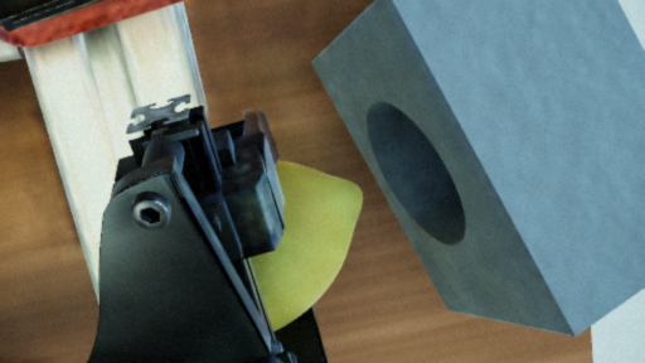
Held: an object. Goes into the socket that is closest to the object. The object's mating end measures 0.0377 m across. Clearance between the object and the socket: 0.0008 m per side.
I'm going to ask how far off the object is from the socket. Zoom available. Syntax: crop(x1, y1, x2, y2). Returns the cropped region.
crop(270, 40, 540, 310)
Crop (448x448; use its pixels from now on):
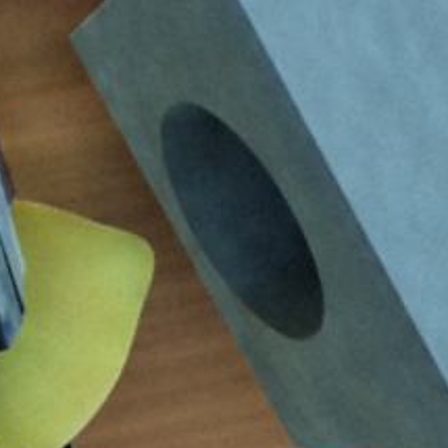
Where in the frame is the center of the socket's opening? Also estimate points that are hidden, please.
(237, 223)
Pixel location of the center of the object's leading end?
(151, 249)
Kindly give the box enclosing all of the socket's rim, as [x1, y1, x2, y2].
[160, 101, 324, 340]
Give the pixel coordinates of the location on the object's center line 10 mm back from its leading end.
(90, 280)
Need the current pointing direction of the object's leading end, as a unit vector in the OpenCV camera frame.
[0.89, -0.45, 0.06]
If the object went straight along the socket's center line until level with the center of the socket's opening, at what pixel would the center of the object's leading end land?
(221, 208)
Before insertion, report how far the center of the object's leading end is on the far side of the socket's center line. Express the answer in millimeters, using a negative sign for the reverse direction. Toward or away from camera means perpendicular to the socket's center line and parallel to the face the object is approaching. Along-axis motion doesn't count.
+2.7
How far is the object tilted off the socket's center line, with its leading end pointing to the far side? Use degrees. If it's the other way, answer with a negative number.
-11
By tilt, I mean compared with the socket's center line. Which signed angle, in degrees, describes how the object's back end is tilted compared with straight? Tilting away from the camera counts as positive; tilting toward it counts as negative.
+11°
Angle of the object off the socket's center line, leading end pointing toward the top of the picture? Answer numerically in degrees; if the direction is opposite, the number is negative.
-4
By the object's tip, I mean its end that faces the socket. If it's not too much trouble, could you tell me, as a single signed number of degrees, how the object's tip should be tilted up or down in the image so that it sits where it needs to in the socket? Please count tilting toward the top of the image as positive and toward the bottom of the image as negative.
+4°
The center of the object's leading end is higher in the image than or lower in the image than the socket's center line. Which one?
higher
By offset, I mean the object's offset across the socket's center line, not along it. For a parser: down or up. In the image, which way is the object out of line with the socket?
up
